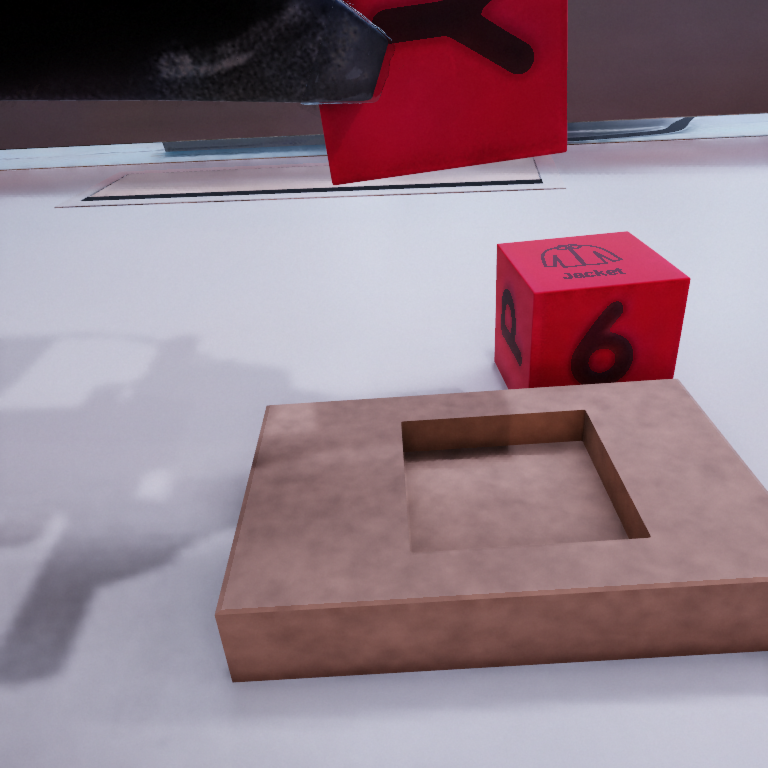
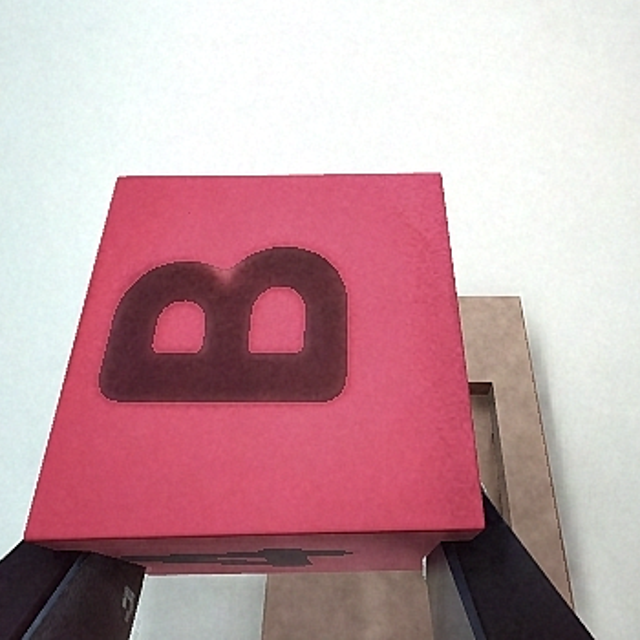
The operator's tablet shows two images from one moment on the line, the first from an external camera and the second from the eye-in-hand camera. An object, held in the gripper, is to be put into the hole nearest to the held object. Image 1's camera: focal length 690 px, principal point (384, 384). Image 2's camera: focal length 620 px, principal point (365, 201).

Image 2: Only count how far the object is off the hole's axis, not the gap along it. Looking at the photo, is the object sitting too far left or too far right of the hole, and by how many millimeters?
Too far left, 28 mm
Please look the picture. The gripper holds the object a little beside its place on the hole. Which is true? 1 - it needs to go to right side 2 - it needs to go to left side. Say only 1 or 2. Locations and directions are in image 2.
1
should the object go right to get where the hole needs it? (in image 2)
yes
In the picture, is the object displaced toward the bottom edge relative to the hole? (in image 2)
Yes
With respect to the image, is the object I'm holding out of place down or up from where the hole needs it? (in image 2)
down
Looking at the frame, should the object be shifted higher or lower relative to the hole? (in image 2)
Higher
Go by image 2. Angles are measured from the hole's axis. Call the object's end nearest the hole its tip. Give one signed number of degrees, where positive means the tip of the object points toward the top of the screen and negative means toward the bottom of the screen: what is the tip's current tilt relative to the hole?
4
